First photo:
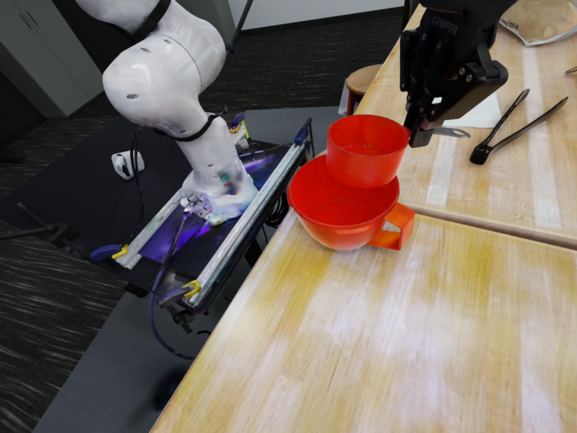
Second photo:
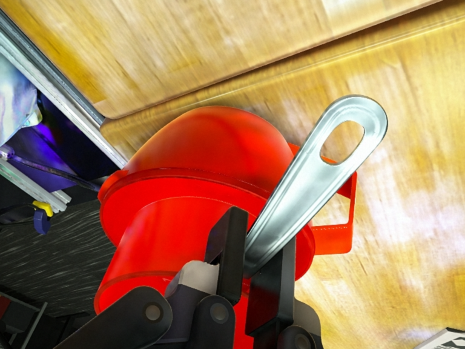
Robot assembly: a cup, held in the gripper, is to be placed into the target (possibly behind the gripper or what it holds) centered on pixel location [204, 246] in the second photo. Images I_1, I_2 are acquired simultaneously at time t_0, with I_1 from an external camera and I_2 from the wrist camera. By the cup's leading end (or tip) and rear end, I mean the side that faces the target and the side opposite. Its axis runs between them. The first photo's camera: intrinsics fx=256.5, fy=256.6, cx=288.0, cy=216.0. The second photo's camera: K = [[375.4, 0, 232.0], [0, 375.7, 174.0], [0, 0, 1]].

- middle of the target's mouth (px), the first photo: x=341, y=184
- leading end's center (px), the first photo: x=360, y=165
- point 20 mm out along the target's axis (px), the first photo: x=341, y=172
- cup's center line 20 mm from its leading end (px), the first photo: x=363, y=151
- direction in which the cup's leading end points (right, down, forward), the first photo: [0.05, 0.66, 0.75]
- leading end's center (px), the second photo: x=203, y=248
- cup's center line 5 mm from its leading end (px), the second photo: x=202, y=256
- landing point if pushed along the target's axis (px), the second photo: x=210, y=223
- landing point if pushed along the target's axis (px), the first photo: x=360, y=175
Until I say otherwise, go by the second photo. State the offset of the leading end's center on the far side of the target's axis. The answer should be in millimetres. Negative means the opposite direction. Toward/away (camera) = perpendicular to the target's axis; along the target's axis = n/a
-27.8
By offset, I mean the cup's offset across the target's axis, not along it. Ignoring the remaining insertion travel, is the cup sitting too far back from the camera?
No.
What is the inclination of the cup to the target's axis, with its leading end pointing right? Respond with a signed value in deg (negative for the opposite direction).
-1.6
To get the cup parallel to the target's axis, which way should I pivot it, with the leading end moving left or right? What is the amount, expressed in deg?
1.6° right
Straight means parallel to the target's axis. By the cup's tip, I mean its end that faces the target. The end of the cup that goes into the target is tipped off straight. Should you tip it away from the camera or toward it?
toward
